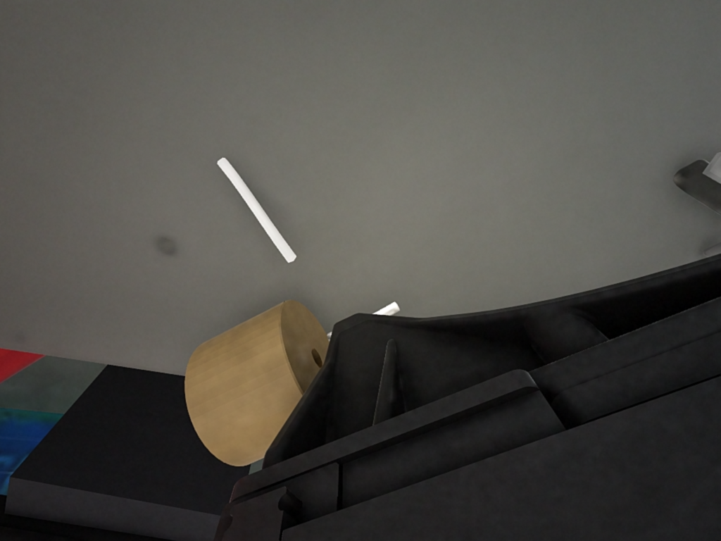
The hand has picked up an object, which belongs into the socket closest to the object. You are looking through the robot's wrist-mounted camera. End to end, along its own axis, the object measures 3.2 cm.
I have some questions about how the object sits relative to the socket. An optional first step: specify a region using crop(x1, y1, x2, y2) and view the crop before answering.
crop(270, 300, 370, 400)
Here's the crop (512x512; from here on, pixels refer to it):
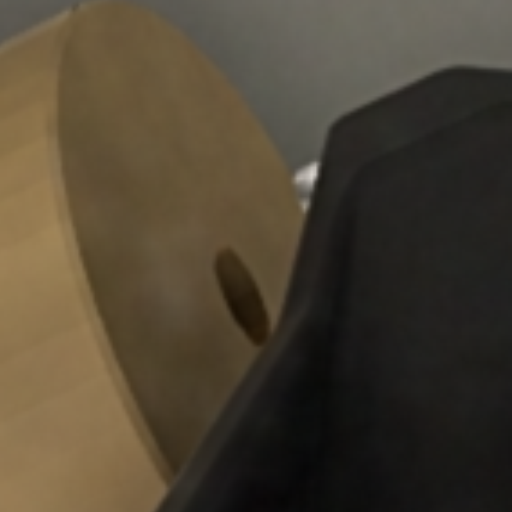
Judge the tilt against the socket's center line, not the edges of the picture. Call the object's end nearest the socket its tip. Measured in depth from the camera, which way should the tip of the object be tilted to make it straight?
Toward the camera
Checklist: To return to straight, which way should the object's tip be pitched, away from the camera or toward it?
The tip should be pitched 5.8° toward the camera.
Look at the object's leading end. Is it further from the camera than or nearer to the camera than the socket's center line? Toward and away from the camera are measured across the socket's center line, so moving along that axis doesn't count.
further
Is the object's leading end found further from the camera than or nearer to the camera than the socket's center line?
further
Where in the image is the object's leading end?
(304, 194)
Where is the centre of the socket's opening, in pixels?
(242, 295)
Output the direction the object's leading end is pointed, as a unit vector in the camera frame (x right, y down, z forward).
[-0.87, 0.44, 0.23]
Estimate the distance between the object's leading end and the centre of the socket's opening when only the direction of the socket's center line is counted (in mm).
7.5
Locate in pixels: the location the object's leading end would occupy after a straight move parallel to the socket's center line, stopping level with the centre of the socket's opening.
(223, 233)
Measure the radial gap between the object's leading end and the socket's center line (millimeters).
5.4
